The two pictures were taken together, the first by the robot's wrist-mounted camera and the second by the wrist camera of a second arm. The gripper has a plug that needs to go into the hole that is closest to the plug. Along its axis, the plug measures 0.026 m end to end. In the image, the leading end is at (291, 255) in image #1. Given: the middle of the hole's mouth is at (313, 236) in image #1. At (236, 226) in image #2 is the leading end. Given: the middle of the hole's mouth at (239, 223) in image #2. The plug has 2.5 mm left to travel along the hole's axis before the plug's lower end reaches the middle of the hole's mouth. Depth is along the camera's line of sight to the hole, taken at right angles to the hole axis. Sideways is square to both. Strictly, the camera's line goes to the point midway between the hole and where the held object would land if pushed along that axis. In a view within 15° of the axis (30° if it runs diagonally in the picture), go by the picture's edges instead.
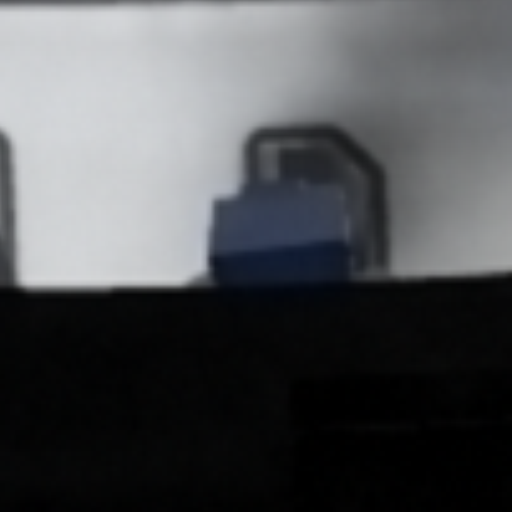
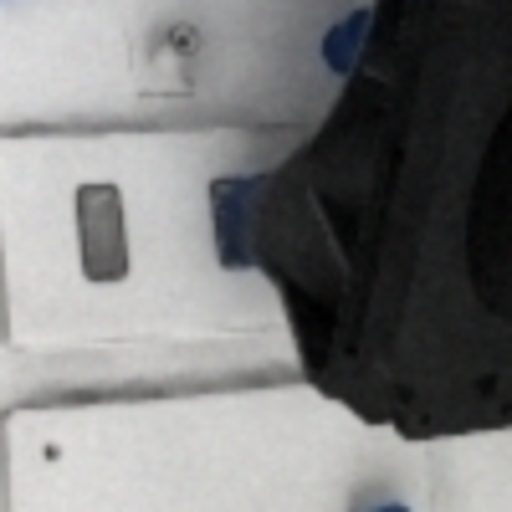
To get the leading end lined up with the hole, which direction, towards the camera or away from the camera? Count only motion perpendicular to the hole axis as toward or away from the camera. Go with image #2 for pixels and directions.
away
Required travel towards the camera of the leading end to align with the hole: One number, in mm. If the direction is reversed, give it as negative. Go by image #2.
-2.6
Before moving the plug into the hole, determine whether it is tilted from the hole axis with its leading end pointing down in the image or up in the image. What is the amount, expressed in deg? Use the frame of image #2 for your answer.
Unclear from this view: somewhere between 36.0° up and 0.0°. I'd look again from closer, or from another side.
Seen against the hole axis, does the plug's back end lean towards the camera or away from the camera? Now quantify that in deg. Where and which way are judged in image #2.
Hard to tell from this view: somewhere between 22.0° towards and 15.0° away. I'd look again from closer, or from another side.
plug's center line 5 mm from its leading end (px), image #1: (291, 273)
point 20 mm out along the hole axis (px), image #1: (295, 274)
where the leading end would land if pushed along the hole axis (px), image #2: (232, 229)
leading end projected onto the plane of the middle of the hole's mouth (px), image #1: (293, 251)
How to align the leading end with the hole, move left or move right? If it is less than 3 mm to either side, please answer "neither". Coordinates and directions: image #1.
neither
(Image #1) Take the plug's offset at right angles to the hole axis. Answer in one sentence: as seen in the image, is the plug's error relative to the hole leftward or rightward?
Its error is leftward.
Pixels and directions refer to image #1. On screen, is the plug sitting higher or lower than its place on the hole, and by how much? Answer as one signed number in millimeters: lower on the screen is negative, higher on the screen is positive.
-1.5 mm
